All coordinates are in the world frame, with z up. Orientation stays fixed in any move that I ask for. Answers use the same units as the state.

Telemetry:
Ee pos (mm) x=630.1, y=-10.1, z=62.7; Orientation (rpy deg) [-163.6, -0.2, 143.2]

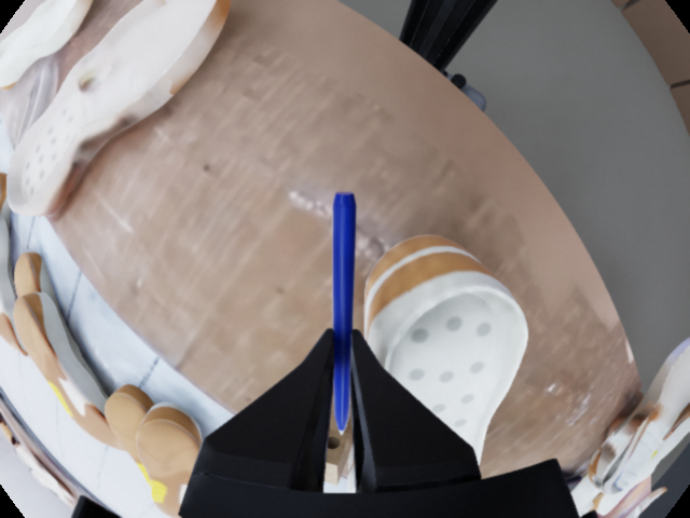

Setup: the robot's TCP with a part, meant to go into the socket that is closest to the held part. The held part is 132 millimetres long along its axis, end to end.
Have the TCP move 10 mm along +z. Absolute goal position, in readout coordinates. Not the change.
x=630.1, y=-10.1, z=72.7
